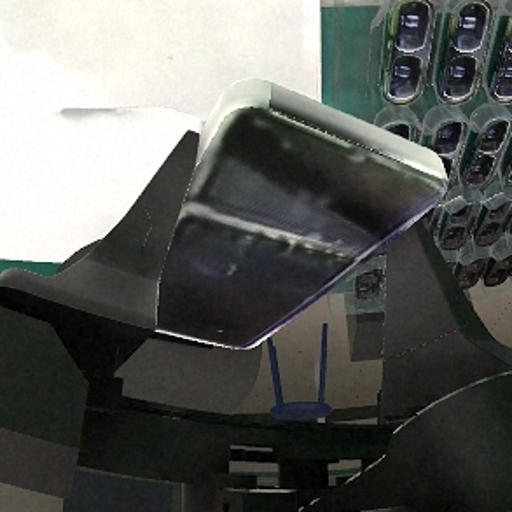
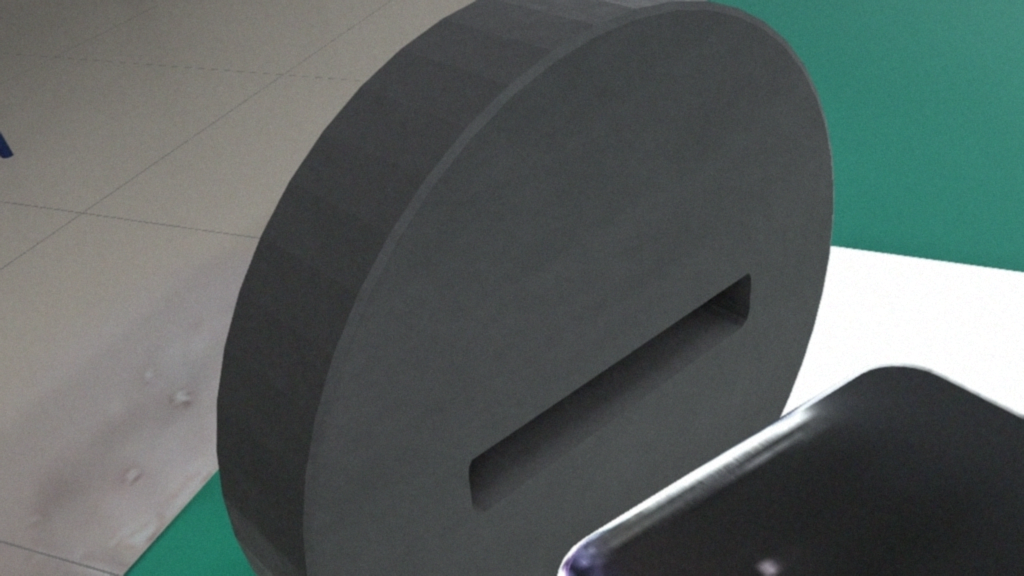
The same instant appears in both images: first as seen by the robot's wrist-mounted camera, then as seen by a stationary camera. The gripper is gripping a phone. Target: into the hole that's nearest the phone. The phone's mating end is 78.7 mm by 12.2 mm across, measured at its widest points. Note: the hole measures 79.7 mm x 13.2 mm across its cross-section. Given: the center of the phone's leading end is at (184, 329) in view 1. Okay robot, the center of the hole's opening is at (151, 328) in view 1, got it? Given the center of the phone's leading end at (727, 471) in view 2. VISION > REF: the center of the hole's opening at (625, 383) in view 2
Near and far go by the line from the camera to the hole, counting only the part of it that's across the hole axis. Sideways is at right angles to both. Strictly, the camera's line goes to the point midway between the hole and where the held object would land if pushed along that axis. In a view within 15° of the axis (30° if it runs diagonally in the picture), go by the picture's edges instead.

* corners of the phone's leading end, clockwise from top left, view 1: (125, 304), (241, 331), (241, 350), (122, 323)
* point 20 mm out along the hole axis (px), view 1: (155, 316)
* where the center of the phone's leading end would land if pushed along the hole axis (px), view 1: (175, 348)
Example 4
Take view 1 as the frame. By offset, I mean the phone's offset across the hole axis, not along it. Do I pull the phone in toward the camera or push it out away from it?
Push it out away from the camera, 7 mm.
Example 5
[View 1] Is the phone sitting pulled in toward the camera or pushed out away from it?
Pulled in toward the camera, 7 mm.
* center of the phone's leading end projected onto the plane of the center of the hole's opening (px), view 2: (565, 378)
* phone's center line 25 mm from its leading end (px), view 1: (198, 313)
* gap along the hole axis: 35 mm
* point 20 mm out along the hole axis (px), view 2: (709, 429)
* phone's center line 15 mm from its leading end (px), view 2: (802, 523)
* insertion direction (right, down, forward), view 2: [-0.68, -0.35, 0.64]
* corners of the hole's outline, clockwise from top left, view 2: (466, 463), (751, 270), (748, 322), (474, 519)
